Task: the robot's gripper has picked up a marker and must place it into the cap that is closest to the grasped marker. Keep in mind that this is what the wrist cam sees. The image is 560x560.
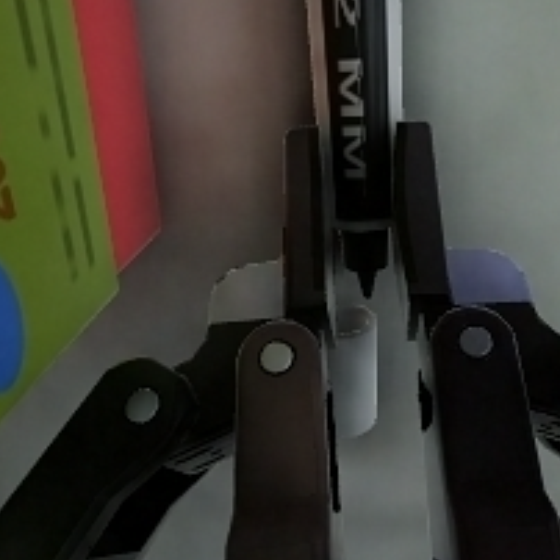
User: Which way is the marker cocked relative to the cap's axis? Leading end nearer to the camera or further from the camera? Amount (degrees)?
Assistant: 0°
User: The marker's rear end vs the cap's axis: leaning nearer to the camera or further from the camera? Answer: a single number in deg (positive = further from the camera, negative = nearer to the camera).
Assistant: 0
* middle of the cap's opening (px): (340, 318)
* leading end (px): (367, 296)
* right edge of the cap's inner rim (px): (367, 317)
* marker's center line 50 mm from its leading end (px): (356, 59)
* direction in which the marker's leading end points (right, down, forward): [0.05, 0.93, 0.37]
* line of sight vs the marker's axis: 64°
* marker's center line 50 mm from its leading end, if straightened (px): (359, 58)
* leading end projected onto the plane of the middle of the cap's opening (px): (368, 313)
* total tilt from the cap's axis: 1°
